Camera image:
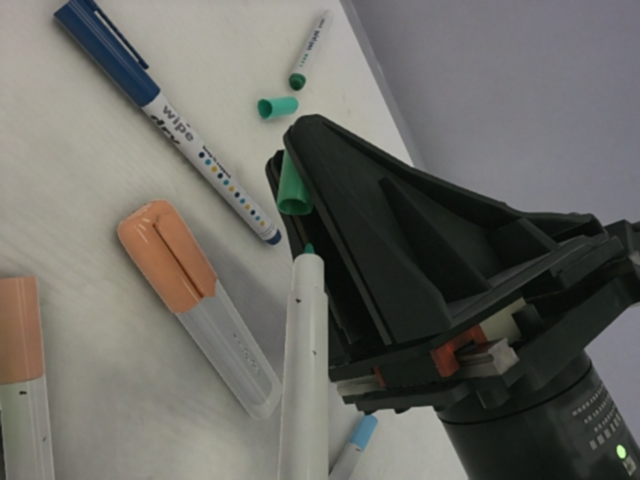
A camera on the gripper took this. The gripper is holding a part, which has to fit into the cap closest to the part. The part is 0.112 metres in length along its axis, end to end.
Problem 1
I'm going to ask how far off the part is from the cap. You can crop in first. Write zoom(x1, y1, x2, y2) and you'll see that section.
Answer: zoom(240, 160, 460, 380)
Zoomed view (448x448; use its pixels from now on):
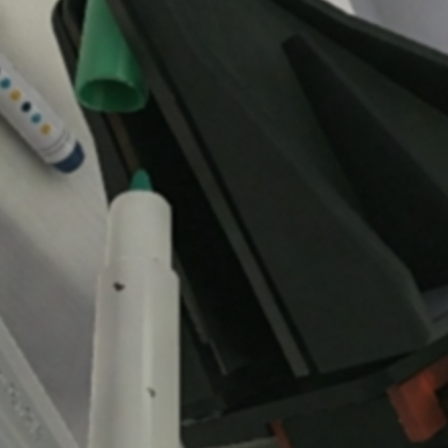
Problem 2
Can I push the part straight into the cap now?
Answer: Not yet. Tilt the part's tail end 3.4° left and 7.1° to the far side, pivoting on its leading end. Shift the part 6 mm left and 2 mm to the near side. Then slide it straight in.
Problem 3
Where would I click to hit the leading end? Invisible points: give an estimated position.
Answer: (140, 171)
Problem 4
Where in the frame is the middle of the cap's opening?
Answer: (110, 95)
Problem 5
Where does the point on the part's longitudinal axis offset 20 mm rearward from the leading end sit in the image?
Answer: (138, 286)
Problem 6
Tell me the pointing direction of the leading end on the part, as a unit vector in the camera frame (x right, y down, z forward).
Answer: [0.01, -0.83, 0.56]
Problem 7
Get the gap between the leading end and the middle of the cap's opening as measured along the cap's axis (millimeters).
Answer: 12
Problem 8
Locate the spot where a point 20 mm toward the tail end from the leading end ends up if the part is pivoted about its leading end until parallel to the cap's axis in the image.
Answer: (128, 291)
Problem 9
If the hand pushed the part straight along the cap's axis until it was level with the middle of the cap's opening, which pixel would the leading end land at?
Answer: (147, 104)
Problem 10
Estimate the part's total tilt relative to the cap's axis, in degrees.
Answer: 7.9
